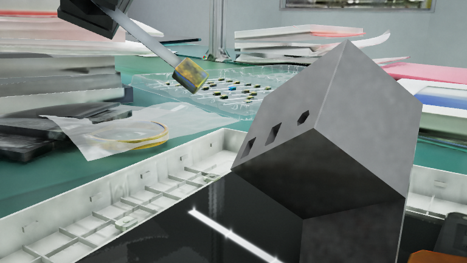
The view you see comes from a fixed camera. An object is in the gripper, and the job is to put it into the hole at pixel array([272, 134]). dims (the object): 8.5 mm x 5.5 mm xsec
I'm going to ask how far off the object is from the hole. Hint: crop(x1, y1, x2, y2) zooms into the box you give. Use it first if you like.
crop(130, 0, 350, 220)
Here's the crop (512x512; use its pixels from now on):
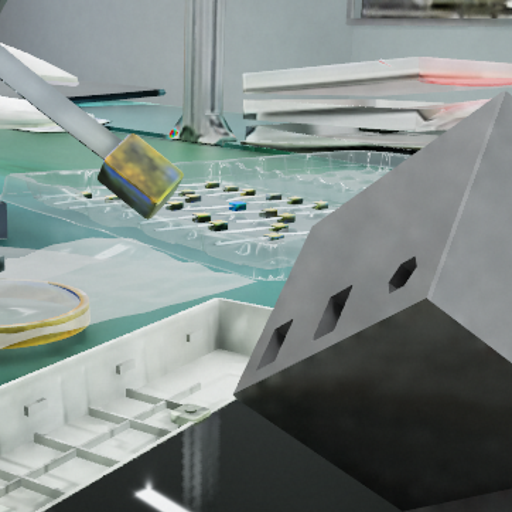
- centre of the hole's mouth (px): (332, 313)
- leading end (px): (167, 197)
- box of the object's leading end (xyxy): [148, 174, 186, 221]
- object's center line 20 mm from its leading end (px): (73, 122)
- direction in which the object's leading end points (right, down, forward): [0.78, 0.63, 0.02]
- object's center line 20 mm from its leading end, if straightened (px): (67, 124)
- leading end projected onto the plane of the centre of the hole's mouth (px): (316, 306)
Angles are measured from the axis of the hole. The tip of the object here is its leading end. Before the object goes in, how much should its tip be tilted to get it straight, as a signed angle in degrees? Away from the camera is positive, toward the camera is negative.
+13°
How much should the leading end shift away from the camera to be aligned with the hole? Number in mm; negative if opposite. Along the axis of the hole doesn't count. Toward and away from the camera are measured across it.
-8.6
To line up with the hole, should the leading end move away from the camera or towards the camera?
towards
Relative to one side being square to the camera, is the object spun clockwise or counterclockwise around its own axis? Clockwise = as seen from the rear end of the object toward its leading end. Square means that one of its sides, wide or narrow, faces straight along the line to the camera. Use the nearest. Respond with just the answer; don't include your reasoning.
counterclockwise
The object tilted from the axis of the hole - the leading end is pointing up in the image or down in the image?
down
